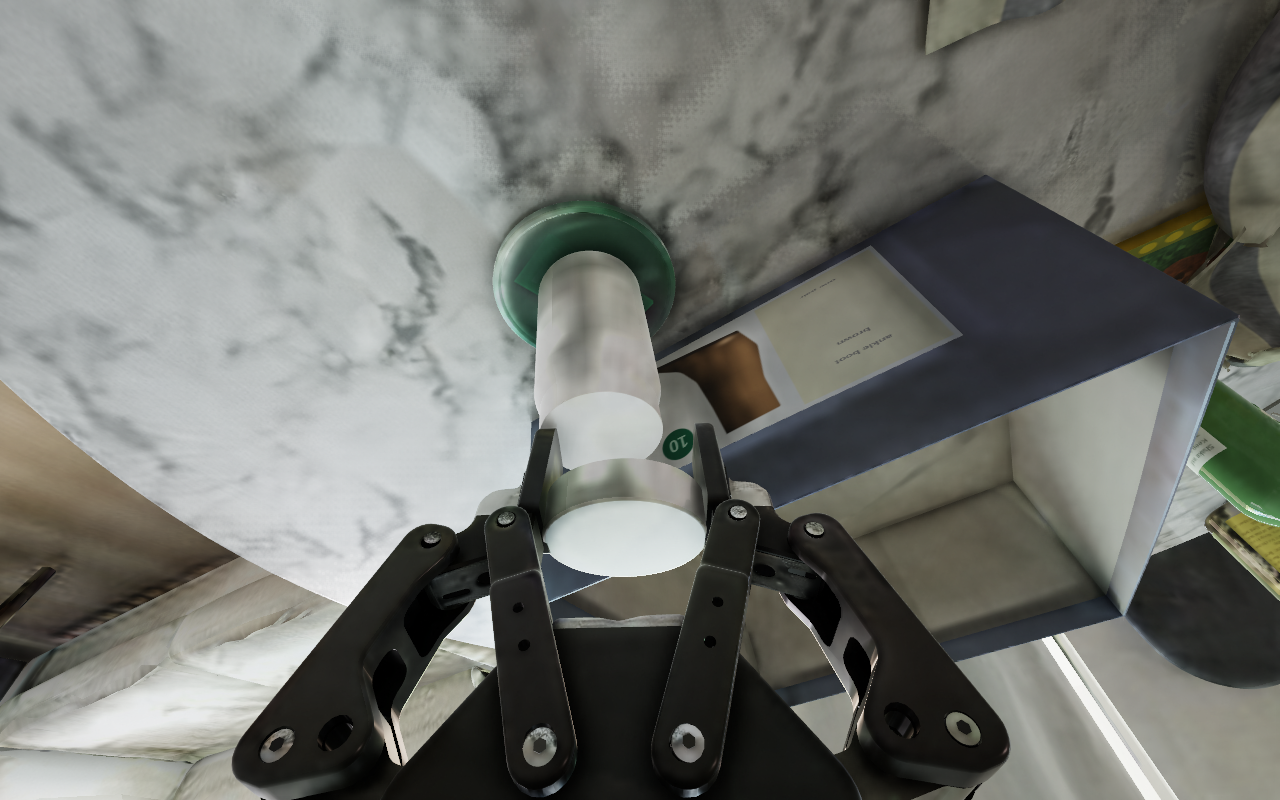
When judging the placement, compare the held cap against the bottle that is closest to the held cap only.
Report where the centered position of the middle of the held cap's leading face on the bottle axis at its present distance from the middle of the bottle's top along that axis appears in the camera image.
[607, 502]

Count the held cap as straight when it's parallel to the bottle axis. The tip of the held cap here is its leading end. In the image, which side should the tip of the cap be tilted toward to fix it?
Left

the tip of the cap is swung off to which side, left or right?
right

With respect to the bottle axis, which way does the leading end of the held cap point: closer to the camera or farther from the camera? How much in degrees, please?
Closer, 2.0°

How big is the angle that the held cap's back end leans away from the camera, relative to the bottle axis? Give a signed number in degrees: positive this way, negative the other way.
2.0

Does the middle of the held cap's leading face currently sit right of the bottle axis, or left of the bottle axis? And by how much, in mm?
Right, 5.5 mm

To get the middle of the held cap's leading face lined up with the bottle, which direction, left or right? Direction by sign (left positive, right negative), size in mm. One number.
5.5

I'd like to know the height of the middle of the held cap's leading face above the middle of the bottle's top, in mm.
27.7 mm

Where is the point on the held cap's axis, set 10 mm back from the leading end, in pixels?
[625, 533]

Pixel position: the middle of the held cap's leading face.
[625, 504]

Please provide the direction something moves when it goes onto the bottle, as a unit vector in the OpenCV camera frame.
[-0.12, -0.70, 0.70]

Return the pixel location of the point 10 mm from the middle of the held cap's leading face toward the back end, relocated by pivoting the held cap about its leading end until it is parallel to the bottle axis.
[628, 532]

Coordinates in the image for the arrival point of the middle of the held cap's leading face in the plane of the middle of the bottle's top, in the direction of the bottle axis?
[617, 438]

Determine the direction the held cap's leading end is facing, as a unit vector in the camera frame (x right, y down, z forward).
[-0.02, -0.73, 0.68]

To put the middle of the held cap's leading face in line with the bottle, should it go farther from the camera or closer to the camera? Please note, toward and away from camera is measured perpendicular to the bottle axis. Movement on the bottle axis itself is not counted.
Closer

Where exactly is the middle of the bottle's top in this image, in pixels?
[602, 436]

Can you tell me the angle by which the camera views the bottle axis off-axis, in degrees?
48.9°

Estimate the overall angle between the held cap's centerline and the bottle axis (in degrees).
5.8°
